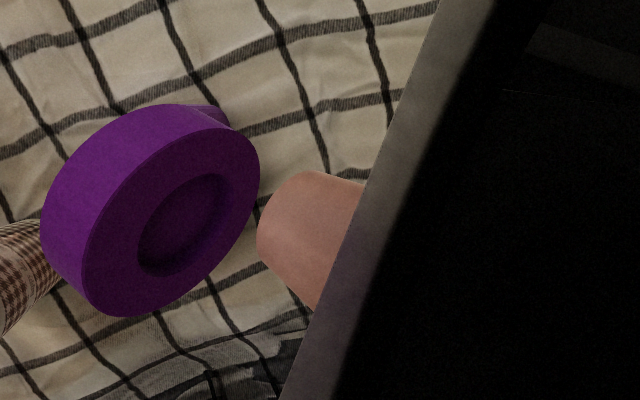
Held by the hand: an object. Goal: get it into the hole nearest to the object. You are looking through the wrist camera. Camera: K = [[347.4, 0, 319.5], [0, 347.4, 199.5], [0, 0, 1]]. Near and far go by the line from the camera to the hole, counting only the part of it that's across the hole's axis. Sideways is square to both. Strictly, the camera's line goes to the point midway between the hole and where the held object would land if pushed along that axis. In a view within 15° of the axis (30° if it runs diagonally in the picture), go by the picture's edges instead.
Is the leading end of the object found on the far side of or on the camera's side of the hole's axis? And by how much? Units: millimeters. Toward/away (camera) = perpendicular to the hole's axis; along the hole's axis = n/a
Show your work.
Leading end at (296, 219), hole at (191, 226)
Gap along the axis ≈ 41.0 mm
Pushed straight in, it lands at (240, 184)
Its miss has a component of 15.4 px away from the camera
Scale that way ≈ 0.96 px/mm
Offset = 15.4 / 0.96 = 16.0 mm
So: 16.0 mm to the far side
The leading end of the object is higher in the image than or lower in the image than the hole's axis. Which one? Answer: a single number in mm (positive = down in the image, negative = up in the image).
-33.8
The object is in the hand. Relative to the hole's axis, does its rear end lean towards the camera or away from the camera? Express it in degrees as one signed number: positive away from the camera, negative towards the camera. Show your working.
If it were straight, the object would be seen about 70° from end-on
It's seen about 53° from end-on
Its rear end leans 70 - 53 = 17° towards the camera, so its leading end points away from the camera
So: -17
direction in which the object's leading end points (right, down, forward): [-0.73, -0.37, 0.57]
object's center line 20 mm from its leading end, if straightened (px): (326, 237)
